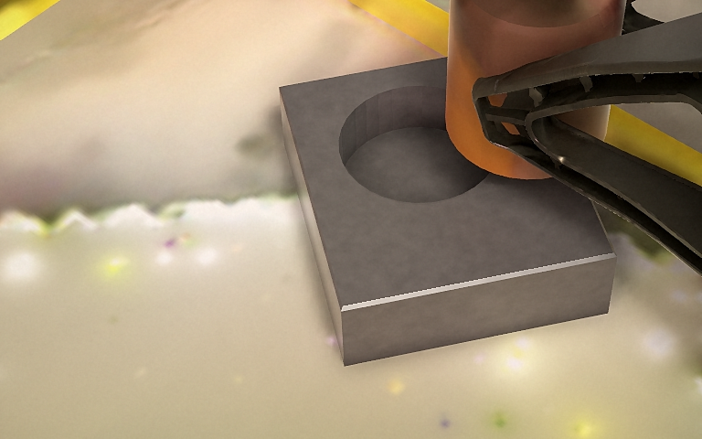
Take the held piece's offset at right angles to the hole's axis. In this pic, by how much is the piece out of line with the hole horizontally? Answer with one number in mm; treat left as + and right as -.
-23 mm
